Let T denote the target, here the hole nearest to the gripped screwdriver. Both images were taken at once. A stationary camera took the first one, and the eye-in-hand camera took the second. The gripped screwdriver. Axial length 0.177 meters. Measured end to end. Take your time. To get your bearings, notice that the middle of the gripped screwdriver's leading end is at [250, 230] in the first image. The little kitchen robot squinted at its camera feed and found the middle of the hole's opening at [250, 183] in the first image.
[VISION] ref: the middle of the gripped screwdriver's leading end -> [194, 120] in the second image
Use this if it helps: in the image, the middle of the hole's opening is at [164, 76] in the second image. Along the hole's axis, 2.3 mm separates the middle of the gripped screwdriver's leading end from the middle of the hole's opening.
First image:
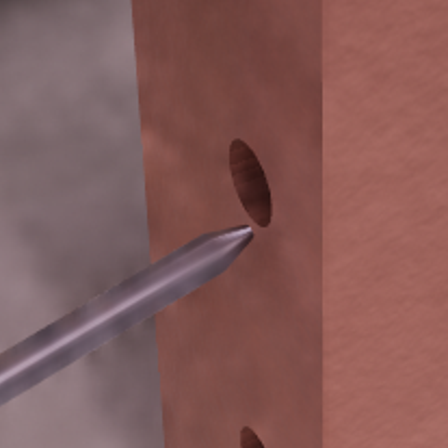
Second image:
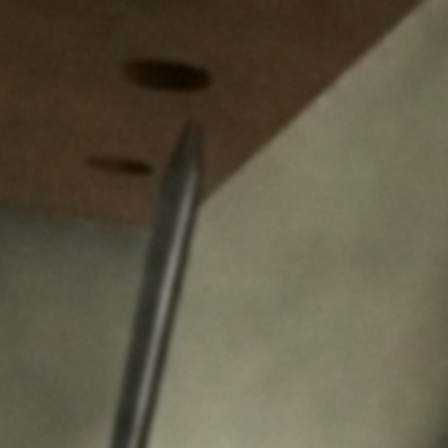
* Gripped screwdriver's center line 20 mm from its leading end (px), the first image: [81, 333]
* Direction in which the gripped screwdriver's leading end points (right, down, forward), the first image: [0.83, -0.46, 0.31]
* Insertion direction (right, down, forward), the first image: [0.89, -0.27, 0.37]
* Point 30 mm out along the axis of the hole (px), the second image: [86, 429]
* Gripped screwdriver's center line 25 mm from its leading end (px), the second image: [136, 403]
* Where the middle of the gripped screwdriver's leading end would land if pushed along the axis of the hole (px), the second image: [201, 89]
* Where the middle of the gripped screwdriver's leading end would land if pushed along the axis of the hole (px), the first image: [269, 223]
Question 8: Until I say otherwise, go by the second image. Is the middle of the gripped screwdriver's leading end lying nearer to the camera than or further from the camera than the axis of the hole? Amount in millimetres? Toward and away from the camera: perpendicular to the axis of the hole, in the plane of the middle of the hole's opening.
Further, 2.7 mm
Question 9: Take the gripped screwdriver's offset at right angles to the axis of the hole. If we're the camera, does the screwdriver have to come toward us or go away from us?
toward us
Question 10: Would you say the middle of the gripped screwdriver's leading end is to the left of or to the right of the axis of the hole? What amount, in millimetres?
Right, 3.9 mm
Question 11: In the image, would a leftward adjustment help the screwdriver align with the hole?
Yes
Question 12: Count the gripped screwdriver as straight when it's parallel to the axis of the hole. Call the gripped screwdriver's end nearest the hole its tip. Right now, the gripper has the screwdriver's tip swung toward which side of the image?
Left
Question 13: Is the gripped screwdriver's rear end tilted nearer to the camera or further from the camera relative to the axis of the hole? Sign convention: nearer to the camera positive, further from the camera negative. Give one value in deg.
-11
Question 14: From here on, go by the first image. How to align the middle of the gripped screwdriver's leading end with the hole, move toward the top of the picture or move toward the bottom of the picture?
Up
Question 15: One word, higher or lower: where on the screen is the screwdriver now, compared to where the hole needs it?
lower
